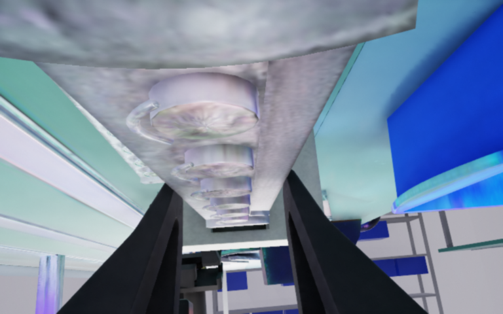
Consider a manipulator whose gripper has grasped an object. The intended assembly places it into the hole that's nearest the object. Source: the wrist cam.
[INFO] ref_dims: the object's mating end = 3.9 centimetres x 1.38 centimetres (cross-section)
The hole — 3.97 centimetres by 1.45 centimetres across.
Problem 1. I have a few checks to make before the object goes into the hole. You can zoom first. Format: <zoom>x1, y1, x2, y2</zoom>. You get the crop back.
<zoom>170, 120, 300, 250</zoom>
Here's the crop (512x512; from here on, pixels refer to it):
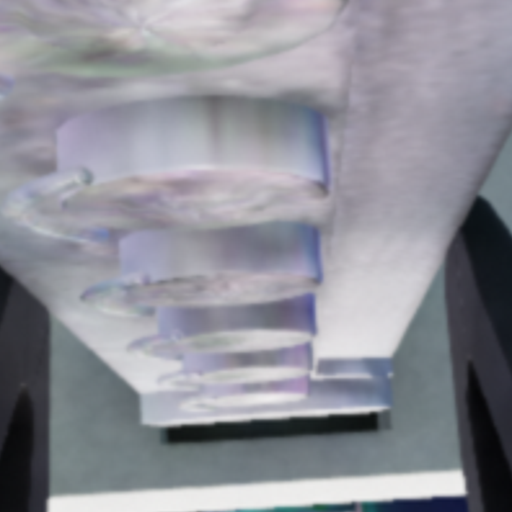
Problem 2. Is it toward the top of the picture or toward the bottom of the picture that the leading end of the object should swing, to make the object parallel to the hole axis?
down
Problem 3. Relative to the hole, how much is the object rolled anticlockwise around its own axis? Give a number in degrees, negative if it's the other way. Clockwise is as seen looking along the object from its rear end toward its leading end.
0
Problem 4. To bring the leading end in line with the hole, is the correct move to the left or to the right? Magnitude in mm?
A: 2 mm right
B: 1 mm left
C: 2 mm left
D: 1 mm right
A
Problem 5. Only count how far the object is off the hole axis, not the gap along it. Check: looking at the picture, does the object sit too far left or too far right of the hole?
Too far left
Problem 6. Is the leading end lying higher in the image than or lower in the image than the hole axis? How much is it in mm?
0 mm
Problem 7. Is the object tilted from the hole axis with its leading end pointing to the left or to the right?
right
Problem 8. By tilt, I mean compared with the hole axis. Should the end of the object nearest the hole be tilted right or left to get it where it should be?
left
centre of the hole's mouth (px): (274, 395)
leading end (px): (266, 375)
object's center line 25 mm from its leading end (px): (262, 358)
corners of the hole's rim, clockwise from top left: (157, 360), (385, 347), (392, 430), (160, 444)
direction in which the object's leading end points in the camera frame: [-0.01, 0.25, 0.97]
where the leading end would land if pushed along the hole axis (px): (264, 394)
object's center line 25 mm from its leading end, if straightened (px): (268, 347)
